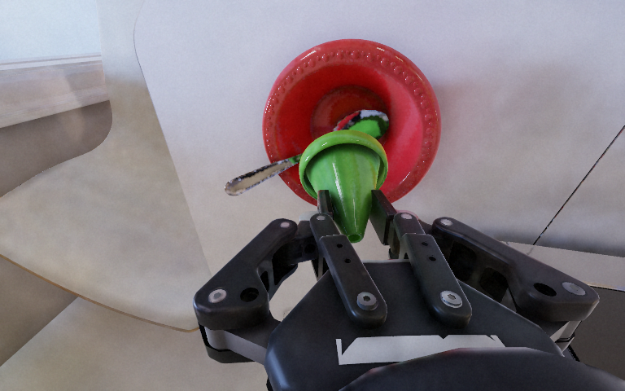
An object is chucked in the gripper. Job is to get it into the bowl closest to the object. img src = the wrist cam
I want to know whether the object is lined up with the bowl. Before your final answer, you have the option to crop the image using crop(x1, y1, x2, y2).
crop(220, 0, 530, 310)
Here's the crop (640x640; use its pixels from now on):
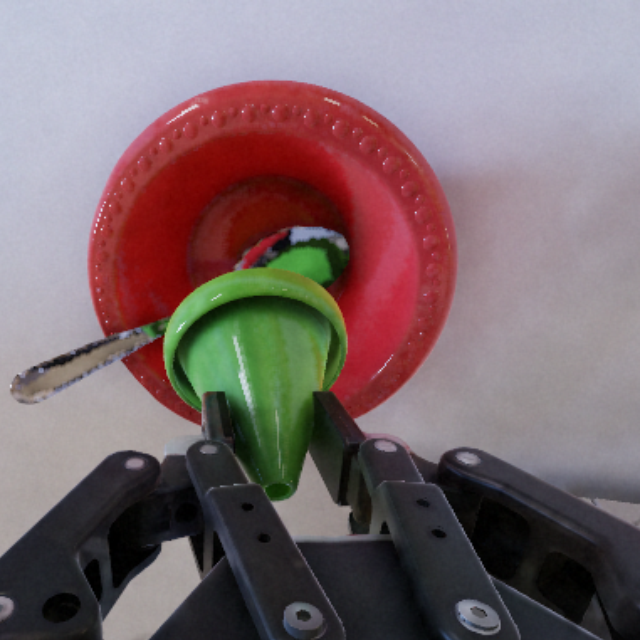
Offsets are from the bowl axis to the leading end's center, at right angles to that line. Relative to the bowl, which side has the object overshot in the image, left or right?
Right
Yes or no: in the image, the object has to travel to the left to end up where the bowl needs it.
Yes
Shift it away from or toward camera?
Toward
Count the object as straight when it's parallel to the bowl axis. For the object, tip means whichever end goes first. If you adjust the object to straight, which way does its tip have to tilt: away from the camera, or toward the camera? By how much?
Away from the camera, 9.5 degrees
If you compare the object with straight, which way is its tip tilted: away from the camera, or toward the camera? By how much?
Toward the camera, 9.5 degrees
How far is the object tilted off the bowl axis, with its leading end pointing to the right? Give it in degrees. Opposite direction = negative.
-15.1
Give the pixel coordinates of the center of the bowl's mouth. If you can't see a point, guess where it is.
[256, 301]
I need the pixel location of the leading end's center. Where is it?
[252, 344]
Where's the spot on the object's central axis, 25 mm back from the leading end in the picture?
[260, 388]
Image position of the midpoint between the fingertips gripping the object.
[264, 419]
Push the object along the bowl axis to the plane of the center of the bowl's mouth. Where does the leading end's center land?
[257, 325]
